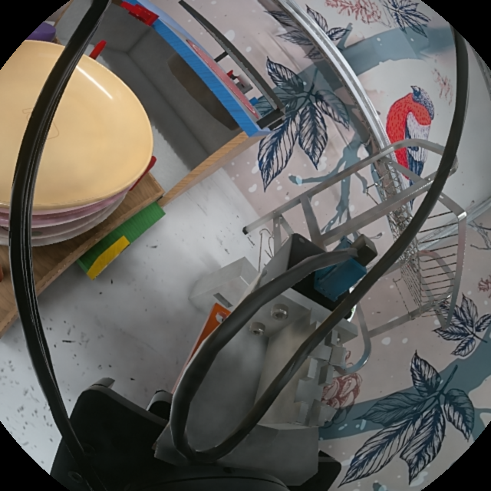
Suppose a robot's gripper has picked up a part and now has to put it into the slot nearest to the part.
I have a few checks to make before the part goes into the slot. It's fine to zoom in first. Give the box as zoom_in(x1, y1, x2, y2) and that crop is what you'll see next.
zoom_in(170, 270, 270, 370)
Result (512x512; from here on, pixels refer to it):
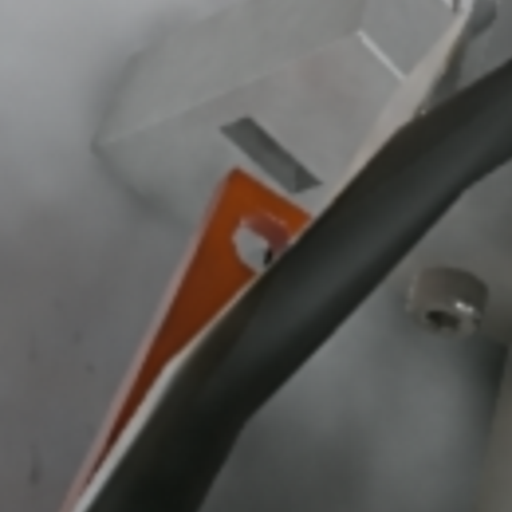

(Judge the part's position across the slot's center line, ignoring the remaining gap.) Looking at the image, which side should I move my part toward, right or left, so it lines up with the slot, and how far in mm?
Left, 3.3 mm

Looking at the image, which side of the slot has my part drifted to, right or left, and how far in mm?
Right, 3.3 mm

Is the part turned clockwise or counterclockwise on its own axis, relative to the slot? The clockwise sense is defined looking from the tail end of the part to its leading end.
counterclockwise

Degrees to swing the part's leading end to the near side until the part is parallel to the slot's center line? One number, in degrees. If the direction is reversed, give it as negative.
2
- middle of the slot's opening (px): [271, 157]
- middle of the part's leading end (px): [274, 204]
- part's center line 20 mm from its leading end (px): [243, 277]
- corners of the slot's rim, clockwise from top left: [217, 128], [248, 115], [323, 184], [291, 195]
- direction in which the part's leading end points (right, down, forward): [0.24, -0.51, 0.83]
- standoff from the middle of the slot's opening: 11.6 mm
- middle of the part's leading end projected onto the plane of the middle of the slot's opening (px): [285, 162]
